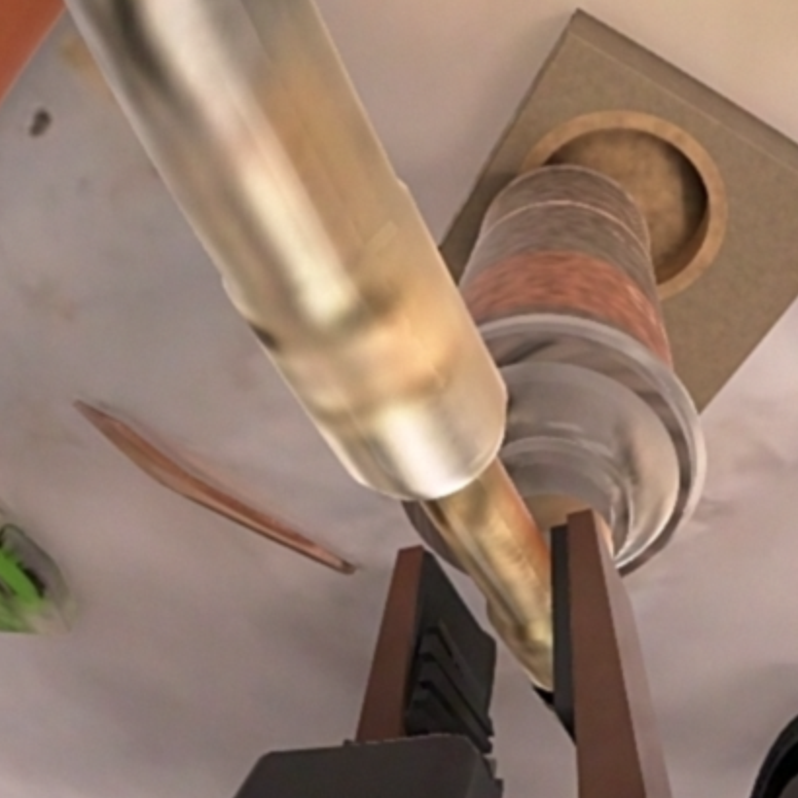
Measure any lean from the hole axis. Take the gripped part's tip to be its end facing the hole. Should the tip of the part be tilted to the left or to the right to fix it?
The tip should be tilted to the right.
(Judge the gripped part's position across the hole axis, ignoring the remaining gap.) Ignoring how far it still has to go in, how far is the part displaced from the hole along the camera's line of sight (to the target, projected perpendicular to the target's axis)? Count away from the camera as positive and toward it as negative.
+15.1 mm
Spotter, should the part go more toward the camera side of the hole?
Yes
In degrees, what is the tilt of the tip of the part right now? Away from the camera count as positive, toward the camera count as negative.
+10°
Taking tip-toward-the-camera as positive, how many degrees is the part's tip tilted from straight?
-10 degrees
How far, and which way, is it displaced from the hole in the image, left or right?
18.8 mm left
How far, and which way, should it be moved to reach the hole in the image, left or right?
18.8 mm right
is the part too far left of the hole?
yes
